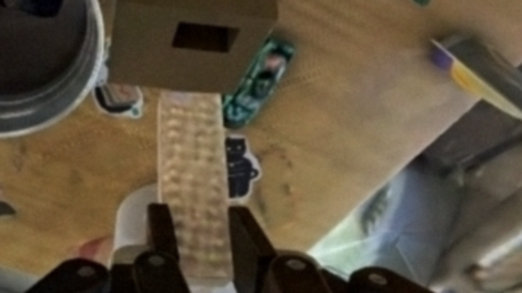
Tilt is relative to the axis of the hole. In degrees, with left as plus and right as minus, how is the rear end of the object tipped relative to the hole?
-2.4°
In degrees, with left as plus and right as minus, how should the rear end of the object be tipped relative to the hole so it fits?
+2.4°
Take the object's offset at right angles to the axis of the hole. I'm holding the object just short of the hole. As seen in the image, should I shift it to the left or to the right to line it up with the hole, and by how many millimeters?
To the right, 7.1 mm
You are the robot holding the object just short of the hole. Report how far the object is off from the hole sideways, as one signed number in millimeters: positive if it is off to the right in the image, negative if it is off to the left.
-7.1 mm
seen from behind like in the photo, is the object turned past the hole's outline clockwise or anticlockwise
anticlockwise
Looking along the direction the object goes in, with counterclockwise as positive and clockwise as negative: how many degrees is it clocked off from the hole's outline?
4.9°
